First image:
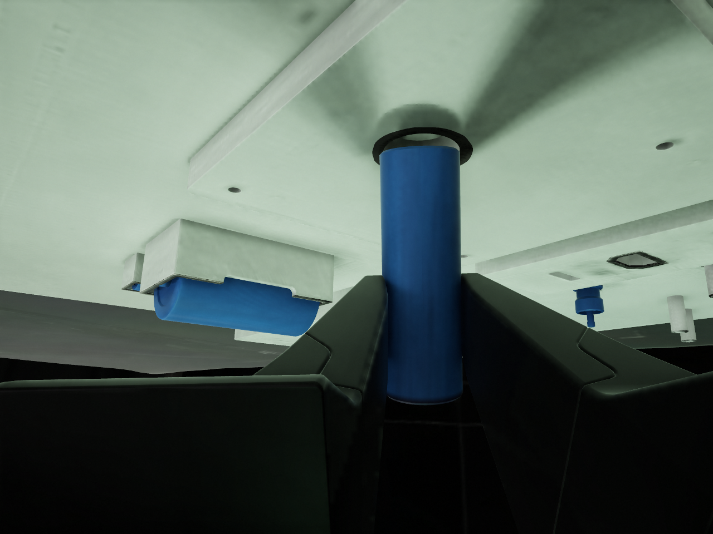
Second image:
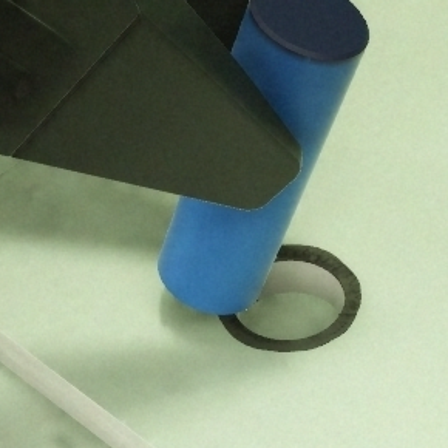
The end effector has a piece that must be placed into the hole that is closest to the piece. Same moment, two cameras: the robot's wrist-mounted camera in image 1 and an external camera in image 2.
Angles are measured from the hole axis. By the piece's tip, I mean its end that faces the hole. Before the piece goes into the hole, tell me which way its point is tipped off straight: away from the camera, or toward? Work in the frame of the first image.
Toward
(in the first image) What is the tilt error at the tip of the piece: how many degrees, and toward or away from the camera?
20° toward the camera
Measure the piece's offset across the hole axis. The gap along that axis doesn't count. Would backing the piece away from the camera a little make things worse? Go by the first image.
No
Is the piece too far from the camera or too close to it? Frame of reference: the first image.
Too close to the camera, by 12 mm.
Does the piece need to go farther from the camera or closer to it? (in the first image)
Farther from the camera, by 12 mm.
